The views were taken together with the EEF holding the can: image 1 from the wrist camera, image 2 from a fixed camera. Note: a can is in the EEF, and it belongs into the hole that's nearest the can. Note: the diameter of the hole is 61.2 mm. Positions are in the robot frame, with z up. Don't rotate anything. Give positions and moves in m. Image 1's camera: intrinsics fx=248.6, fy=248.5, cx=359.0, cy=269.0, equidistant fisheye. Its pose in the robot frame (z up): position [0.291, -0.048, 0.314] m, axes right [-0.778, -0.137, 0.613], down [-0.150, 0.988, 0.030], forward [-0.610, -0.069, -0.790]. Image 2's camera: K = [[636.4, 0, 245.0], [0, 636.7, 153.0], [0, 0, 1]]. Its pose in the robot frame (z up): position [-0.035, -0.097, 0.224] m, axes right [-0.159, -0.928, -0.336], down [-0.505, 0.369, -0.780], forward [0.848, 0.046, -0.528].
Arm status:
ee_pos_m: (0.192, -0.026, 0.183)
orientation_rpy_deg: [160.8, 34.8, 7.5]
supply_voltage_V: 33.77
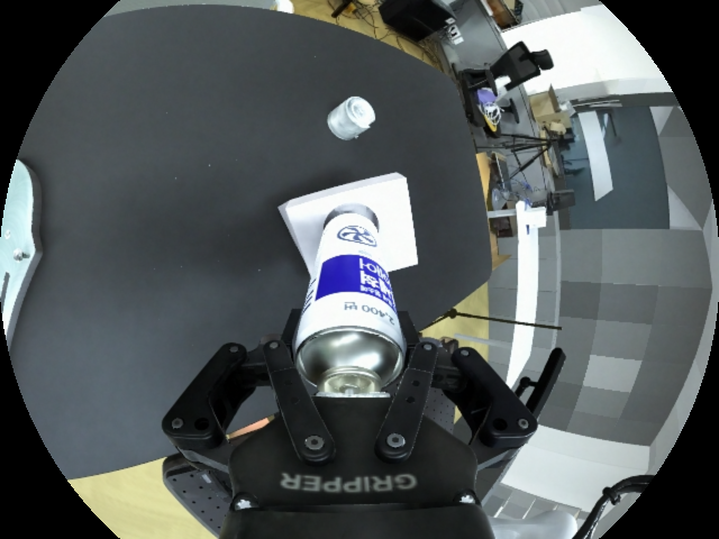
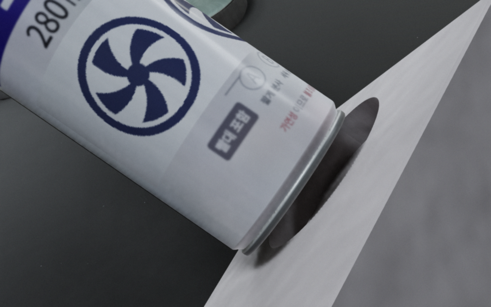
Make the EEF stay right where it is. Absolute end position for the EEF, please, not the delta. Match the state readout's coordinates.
(0.192, -0.026, 0.183)
